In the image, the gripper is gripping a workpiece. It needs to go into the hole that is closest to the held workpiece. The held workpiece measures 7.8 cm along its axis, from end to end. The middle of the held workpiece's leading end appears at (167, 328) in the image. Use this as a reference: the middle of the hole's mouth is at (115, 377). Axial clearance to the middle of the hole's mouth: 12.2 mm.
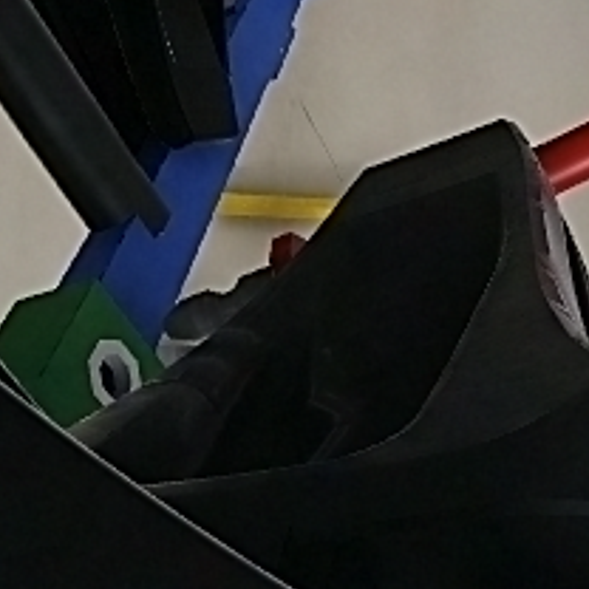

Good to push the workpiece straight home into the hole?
Not yet. Tilt the workpiece's back end 5° down in the image and 8° closer to the camera, pivoting on its leading end. Move the workpiece 5.0 mm down in the image and 2.0 mm farther from the camera. Then slide it straight in.
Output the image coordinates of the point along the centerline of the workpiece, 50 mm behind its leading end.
(520, 182)
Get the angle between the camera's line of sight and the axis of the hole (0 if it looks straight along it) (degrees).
52°
